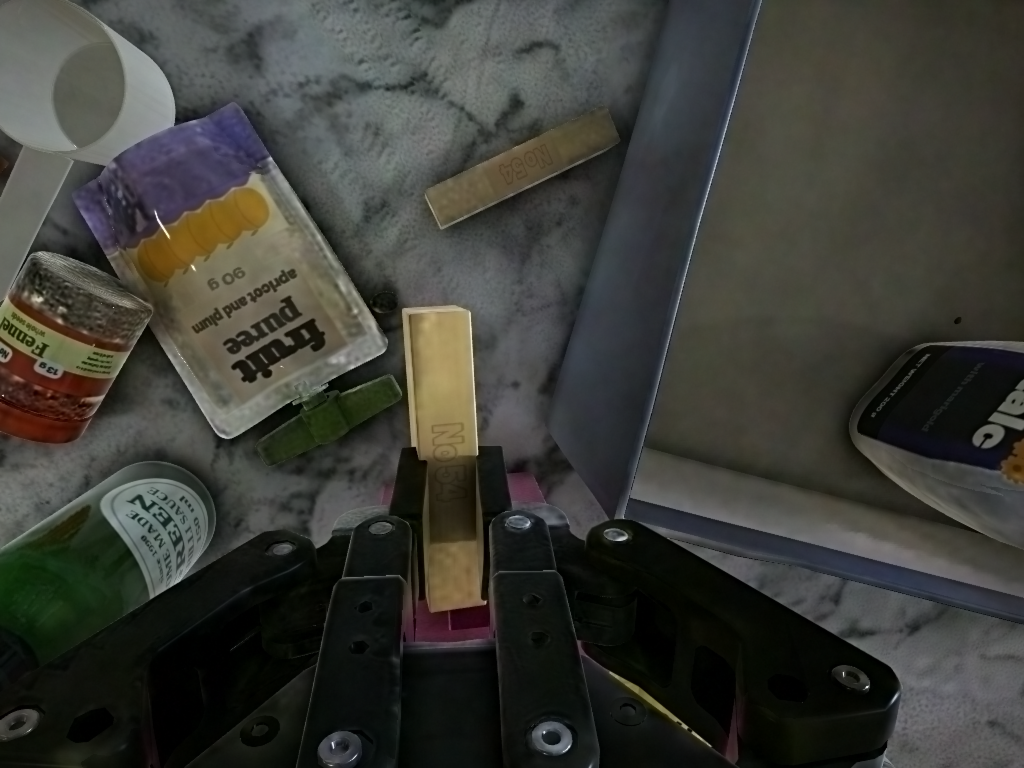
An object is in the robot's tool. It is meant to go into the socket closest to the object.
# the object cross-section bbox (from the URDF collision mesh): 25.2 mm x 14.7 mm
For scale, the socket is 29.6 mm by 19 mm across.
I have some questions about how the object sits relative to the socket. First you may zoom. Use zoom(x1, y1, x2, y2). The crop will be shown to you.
zoom(180, 220, 670, 710)
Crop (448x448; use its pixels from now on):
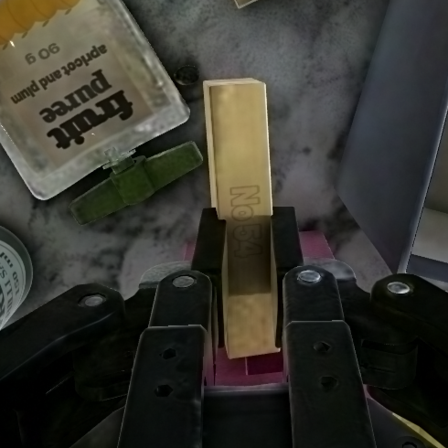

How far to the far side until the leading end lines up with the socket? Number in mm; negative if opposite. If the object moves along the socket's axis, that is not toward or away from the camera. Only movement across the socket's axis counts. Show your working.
Leading end at (248, 336), socket at (276, 347)
Gap along the axis ≈ 5.6 mm
Pushed straight in, it lands at (249, 354)
Its miss has a component of 3.9 px to the near side
Scale that way ≈ 1.55 px/mm
Offset = 3.9 / 1.55 = 2.5 mm
Answer: +2.5

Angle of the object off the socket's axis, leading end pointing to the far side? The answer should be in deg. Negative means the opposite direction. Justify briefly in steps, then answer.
Leading end at (248, 336)
50 mm back along its center line: (238, 171)
If it were straight, that would be at (236, 171)
The difference has a component of 0.0 px to the near side
At about 0.7 px/mm, that's 0.0 / 0.7 = 0.0 mm
Its rear end leans asin(0.0 / 50) = 0° that way
Answer: 0

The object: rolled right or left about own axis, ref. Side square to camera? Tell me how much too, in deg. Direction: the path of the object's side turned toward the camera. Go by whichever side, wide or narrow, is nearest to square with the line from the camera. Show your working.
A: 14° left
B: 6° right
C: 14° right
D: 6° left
Across its leading end, its midline runs from (223, 340) to (273, 333)
Square to the camera, that would run from (223, 338) to (273, 334)
So it's rolled about 6° right
Answer: B

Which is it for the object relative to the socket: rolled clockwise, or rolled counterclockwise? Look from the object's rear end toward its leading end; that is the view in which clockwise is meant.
Counterclockwise

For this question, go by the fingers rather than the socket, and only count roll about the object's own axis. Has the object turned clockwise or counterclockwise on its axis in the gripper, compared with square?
Counterclockwise

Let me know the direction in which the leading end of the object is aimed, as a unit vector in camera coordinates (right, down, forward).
[0.04, 0.98, 0.17]

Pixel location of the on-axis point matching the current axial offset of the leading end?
(275, 330)
